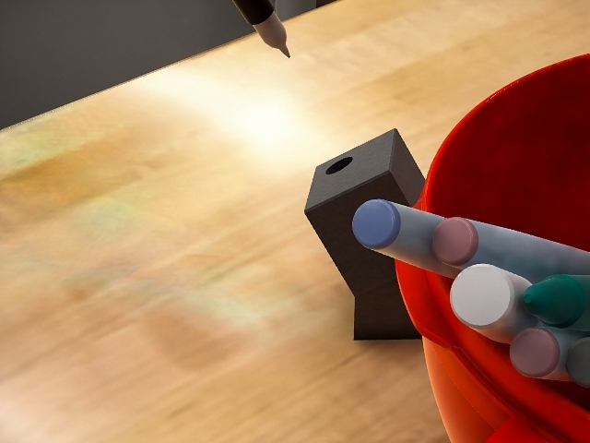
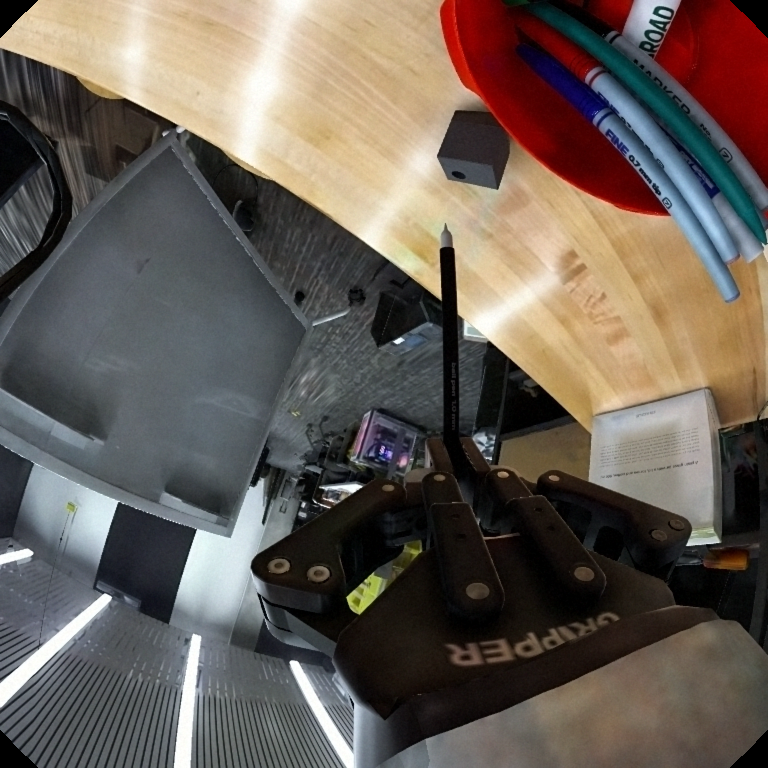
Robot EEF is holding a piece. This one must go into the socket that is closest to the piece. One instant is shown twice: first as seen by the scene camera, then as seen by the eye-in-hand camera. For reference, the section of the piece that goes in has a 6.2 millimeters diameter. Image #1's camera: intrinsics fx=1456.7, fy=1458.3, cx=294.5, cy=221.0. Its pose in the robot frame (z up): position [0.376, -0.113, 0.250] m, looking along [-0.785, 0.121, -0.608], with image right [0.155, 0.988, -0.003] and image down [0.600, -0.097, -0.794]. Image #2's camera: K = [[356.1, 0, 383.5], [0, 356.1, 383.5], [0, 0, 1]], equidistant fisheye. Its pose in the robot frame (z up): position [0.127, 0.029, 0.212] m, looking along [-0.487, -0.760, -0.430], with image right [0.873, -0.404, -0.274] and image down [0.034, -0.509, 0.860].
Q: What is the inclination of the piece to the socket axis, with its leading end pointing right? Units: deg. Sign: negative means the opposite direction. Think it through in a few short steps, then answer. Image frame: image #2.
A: Leading end at (445, 223)
50 mm back along its center line: (450, 318)
If it were straight, that would be at (412, 314)
The difference has a component of 35.7 px right
At about 2.1 px/mm, that's 35.7 / 2.1 = 17.0 mm
Its tail end leans asin(17.0 / 50) = 20° that way, so its leading end points left
=> -20
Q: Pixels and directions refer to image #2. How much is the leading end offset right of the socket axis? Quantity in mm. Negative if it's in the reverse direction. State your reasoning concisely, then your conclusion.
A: Leading end at (445, 223), socket at (458, 175)
Gap along the axis ≈ 31.7 mm
Pushed straight in, it lands at (463, 172)
Its miss has a component of 3.8 px right
Scale that way ≈ 1.9 px/mm
Offset = 3.8 / 1.9 = 2.0 mm
=> +2.0
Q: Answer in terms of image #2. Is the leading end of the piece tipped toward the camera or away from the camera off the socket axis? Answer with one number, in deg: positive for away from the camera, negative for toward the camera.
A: +11
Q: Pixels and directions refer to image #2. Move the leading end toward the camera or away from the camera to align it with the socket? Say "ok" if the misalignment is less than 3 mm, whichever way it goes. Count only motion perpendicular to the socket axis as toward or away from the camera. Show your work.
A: Image #2: leading end at (445, 223), socket at (458, 175)
Image #1: leading end at (289, 57), socket at (339, 165)
Let g be the gap along the axis, d the offset away from image #2's camera, and s the offset to the right in image #2
s ≈ 2.0 mm
In image #2 it looks 25.7 mm out along the axis: 0.89 g + 0.46 d = 25.7
In image #1 it looks 2.9 mm across the axis (right is positive): -0.81 d - 0.59 s = 2.9
Solving: g = 31.5 mm, d = -5.0 mm
=> Away
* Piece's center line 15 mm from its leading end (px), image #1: (260, 13)
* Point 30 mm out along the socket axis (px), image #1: (280, 65)
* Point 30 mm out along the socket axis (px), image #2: (441, 222)
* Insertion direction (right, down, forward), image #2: [0.34, -0.93, -0.14]
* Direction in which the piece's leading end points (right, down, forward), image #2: [0.00, -1.00, 0.05]
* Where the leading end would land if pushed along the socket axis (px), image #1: (351, 164)
